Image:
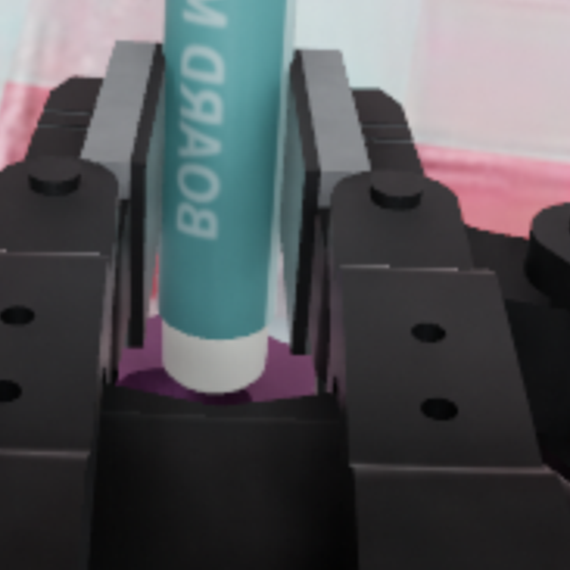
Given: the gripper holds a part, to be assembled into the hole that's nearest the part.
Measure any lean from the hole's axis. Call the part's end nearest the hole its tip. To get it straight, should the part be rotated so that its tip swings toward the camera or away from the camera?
Toward the camera

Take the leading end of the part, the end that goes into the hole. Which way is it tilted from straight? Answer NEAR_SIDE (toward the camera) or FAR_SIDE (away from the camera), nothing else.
FAR_SIDE

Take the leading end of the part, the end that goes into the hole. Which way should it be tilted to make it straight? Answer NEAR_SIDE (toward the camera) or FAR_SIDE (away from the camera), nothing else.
NEAR_SIDE

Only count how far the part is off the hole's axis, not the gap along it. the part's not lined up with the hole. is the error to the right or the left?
to the right

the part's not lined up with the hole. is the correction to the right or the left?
to the left

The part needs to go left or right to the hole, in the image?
Left

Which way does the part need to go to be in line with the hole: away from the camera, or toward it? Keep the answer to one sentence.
It needs to go toward the camera.

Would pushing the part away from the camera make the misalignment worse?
Yes

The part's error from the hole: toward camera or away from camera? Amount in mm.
Away from camera, 2.8 mm.

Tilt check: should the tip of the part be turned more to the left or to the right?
left
